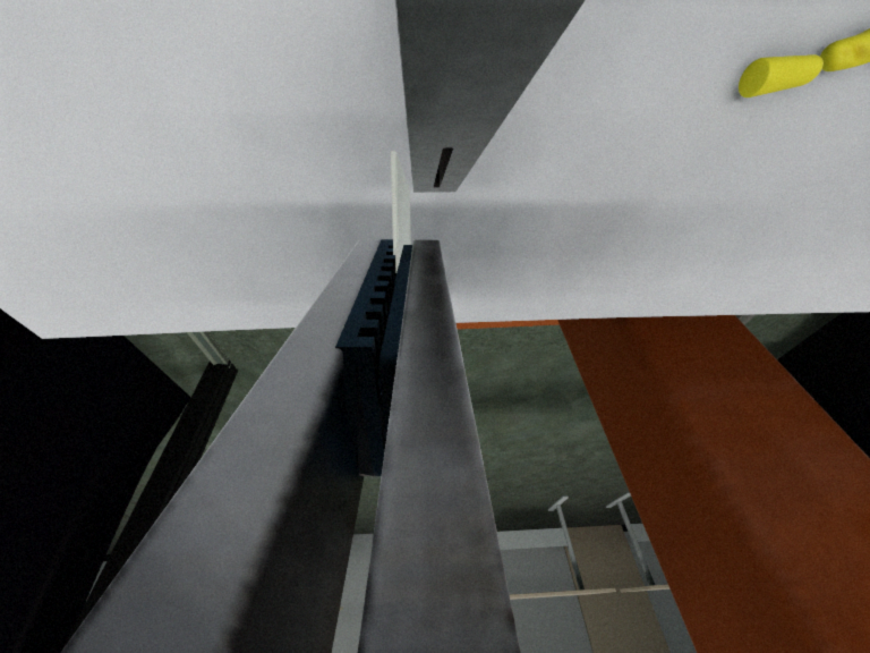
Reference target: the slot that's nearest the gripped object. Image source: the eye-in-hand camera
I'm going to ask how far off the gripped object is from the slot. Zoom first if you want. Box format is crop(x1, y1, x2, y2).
crop(270, 80, 490, 300)
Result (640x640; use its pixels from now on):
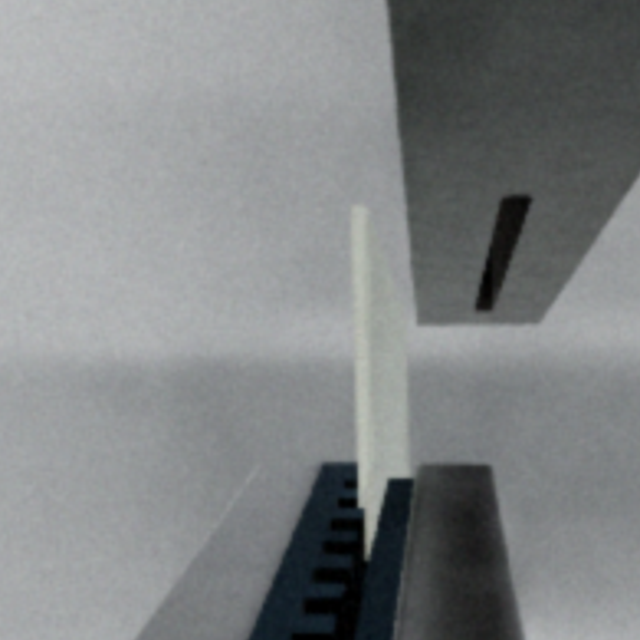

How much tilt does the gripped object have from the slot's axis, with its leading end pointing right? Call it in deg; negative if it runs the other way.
1

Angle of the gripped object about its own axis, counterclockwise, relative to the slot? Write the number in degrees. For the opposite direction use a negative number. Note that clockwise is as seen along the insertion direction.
2

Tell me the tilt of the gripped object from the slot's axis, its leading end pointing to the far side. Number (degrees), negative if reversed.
-1

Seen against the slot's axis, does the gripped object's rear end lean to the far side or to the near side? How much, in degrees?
Far side, 1°

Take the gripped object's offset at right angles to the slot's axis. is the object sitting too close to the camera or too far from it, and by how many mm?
too close to the camera, 3.4 mm

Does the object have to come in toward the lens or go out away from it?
out
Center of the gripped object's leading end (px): (385, 271)
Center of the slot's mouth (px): (496, 268)
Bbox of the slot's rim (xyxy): [473, 195, 533, 311]
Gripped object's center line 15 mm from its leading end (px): (389, 461)
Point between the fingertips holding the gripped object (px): (381, 609)
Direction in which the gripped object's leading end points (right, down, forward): [0.01, -0.96, -0.26]
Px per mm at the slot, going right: 11.6
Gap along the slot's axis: 0.9 mm
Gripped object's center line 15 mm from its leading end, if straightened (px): (392, 461)
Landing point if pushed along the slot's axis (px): (385, 259)
